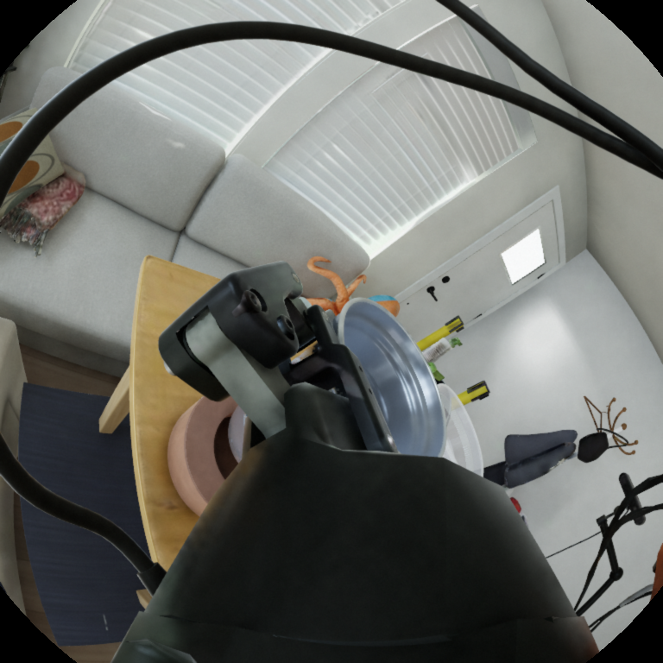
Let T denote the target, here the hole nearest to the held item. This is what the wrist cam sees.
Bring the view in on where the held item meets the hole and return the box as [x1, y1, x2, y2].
[140, 280, 480, 620]
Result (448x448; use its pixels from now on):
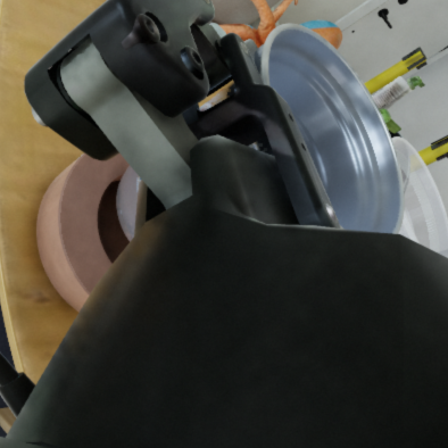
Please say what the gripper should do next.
Shift the held item 7.2 mm toward the bottom of the picture and 9.4 mm nearer to the camera. Then push it straight in.
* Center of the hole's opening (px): (153,228)
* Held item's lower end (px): (165,210)
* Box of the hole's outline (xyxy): [97, 170, 201, 289]
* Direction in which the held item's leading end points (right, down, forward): [-0.72, 0.48, 0.51]
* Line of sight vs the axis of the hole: 36°
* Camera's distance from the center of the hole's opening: 22.5 cm
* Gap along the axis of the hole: 4.7 mm
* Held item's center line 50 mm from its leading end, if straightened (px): (222,184)
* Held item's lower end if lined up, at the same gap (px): (158,226)
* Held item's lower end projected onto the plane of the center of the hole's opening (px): (160,212)
